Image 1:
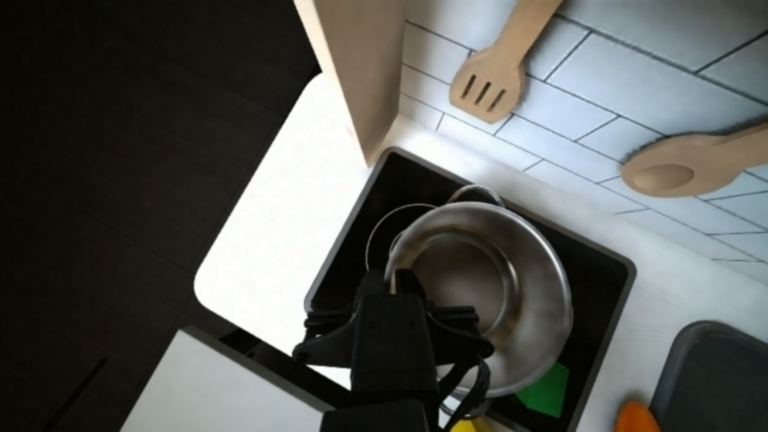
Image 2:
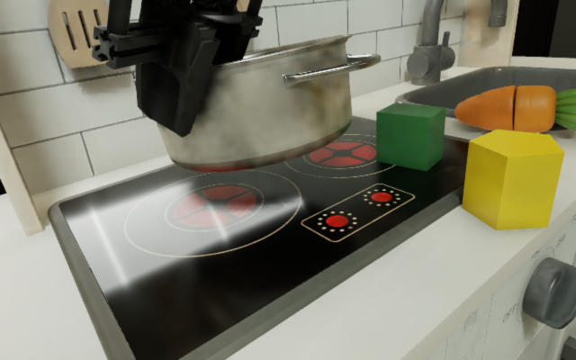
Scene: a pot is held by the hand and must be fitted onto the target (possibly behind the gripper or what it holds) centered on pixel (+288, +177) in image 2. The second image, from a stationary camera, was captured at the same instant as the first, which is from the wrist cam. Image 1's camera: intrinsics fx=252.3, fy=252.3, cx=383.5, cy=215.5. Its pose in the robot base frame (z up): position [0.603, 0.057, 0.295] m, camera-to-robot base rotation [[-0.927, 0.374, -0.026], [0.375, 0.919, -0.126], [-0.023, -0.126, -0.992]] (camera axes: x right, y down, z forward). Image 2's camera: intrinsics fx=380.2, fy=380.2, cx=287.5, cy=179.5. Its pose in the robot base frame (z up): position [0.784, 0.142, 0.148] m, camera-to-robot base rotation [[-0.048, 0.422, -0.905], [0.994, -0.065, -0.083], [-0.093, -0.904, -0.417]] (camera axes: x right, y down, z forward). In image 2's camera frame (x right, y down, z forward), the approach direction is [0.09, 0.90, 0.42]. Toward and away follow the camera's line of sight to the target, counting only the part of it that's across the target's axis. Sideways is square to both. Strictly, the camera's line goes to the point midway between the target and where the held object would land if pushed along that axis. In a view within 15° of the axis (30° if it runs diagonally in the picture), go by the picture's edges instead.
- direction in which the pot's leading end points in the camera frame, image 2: [0.19, 0.92, 0.35]
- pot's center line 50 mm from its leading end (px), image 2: [244, 60]
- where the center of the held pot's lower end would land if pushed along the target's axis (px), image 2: [269, 190]
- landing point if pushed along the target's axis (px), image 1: [446, 282]
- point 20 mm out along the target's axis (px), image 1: [476, 290]
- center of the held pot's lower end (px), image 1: [455, 288]
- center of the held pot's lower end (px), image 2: [263, 143]
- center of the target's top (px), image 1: [469, 287]
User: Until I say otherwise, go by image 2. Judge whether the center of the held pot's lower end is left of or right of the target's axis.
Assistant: left
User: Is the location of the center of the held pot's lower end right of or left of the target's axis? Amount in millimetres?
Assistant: left, 13.9 mm
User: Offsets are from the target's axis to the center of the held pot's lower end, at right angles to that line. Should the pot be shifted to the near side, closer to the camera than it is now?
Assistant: No
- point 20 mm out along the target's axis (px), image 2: [286, 150]
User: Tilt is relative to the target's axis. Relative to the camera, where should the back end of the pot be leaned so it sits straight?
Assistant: Toward the camera
